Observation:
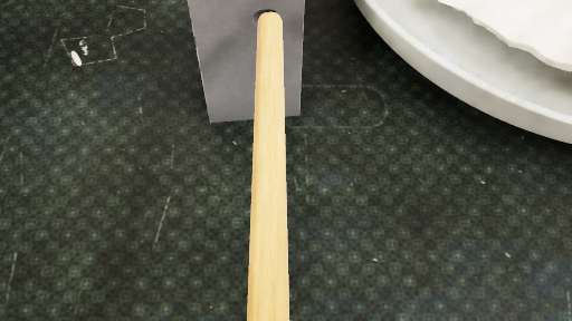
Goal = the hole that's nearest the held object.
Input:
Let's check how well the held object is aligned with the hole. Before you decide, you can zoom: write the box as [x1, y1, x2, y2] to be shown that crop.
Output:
[190, 0, 330, 140]
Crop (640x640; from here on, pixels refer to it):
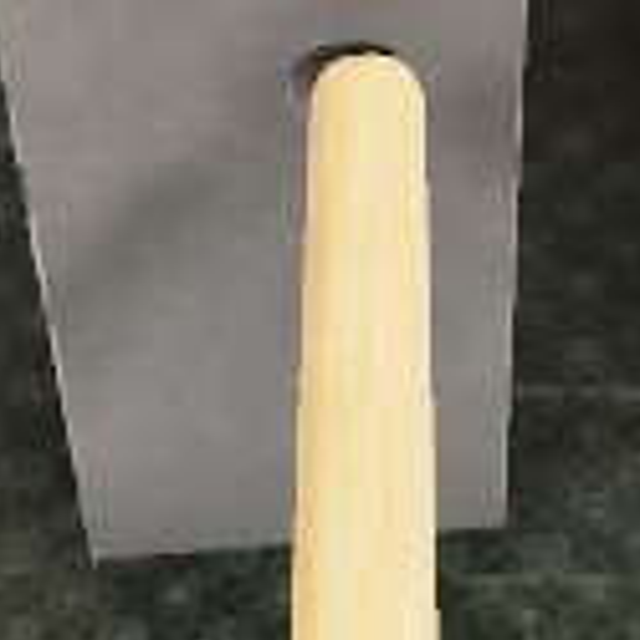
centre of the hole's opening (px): [348, 88]
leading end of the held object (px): [367, 90]
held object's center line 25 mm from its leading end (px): [365, 455]
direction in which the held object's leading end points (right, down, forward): [-0.01, -0.77, 0.64]
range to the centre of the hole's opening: 13.8 cm
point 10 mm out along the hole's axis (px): [366, 237]
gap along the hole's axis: 4.6 mm
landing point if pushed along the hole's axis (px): [359, 22]
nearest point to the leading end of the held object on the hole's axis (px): [356, 155]
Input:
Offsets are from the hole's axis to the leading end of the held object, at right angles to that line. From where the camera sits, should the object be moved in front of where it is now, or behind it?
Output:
behind
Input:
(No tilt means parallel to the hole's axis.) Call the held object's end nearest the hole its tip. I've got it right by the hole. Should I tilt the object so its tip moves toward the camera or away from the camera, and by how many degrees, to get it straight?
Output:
Tip toward the camera, 9°
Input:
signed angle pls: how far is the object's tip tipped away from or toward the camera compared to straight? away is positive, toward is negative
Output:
+9°
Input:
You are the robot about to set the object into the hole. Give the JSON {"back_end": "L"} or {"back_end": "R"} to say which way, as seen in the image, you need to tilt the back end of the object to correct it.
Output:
{"back_end": "R"}
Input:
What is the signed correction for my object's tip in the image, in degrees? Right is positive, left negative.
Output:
-5°
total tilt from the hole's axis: 10 degrees
